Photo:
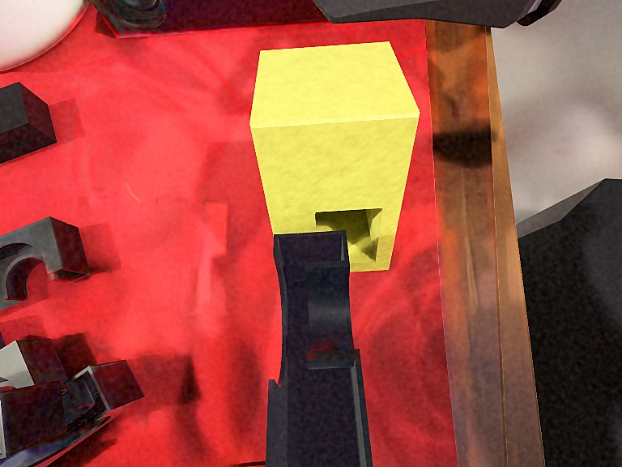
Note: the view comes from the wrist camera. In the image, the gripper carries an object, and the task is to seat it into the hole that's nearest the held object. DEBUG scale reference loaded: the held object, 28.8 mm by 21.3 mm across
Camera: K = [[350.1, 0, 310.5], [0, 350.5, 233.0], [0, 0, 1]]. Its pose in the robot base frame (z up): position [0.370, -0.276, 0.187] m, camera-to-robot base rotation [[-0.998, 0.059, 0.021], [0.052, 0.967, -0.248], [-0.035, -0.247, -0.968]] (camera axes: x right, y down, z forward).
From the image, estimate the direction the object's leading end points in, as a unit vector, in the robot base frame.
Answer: [0.00, -0.93, -0.37]
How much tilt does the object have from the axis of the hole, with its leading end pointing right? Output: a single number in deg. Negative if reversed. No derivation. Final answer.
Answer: 0
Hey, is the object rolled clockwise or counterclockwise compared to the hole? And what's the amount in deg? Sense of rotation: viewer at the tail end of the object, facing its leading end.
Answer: 0°
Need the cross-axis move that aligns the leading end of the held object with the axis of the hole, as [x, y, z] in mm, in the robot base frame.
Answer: [-12.9, 2.3, -4.7]
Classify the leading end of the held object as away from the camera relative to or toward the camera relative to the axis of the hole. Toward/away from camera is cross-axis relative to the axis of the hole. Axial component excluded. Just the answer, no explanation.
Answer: Toward
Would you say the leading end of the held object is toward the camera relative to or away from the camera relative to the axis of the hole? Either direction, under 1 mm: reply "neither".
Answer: Toward
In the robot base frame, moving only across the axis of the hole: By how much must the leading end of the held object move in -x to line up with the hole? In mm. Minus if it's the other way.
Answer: 12.9
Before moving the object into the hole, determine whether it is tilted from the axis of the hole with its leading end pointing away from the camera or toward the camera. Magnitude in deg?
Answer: Toward, 4°
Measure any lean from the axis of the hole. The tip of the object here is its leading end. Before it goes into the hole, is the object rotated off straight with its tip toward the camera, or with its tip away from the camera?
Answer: It's rotated with its tip toward the camera.
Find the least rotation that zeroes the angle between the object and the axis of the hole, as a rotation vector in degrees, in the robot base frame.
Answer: [4, 0, 0]
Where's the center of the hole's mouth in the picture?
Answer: (347, 239)
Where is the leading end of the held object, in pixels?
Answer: (312, 258)
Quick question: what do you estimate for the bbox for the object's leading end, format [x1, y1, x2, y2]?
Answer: [273, 229, 345, 280]
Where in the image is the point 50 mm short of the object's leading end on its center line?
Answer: (319, 432)
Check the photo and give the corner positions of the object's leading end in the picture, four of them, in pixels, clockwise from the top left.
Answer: (273, 234), (345, 229), (343, 277), (285, 280)
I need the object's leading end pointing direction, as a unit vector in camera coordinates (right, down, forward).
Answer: [-0.03, -0.81, 0.59]
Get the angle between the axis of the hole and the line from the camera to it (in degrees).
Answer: 51°
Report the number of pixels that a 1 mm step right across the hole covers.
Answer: 2.8
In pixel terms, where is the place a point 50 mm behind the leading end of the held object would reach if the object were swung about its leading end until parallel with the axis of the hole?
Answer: (319, 429)
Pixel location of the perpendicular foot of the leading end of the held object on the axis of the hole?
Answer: (351, 265)
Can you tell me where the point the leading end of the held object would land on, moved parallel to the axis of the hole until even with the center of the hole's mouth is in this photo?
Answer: (311, 231)
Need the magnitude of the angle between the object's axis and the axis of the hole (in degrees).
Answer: 4°
